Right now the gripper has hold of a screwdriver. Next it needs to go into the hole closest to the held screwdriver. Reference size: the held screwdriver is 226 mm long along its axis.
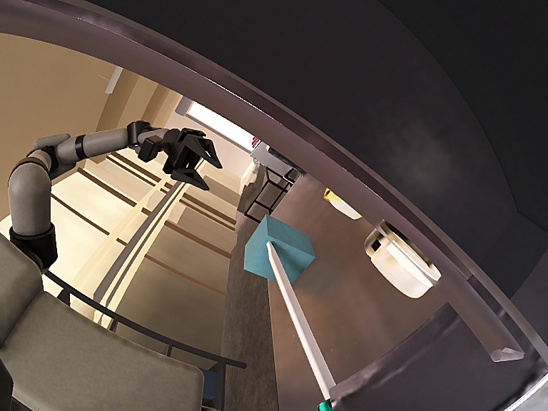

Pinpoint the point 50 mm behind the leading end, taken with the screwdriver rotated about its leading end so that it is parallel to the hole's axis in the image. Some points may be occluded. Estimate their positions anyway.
(270, 286)
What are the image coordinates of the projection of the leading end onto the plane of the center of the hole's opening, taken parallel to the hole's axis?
(267, 239)
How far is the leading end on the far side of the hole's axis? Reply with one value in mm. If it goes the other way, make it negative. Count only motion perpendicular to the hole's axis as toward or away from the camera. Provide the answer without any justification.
-8.9
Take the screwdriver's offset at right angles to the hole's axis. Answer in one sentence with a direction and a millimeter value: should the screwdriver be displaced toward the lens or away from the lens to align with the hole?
It should be displaced 8.9 mm away from the lens.
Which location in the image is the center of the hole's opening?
(272, 247)
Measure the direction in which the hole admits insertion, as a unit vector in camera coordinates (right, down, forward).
[-0.06, -0.45, 0.89]
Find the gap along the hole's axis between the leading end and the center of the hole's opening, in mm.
4.8 mm
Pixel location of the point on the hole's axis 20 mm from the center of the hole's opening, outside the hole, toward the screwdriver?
(273, 262)
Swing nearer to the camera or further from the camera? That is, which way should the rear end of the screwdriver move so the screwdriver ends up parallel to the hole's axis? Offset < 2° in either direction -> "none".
none
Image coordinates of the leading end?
(267, 243)
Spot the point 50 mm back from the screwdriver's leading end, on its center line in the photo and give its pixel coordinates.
(282, 284)
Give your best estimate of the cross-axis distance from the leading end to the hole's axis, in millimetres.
9.6 mm
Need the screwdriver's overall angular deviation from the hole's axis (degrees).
9°
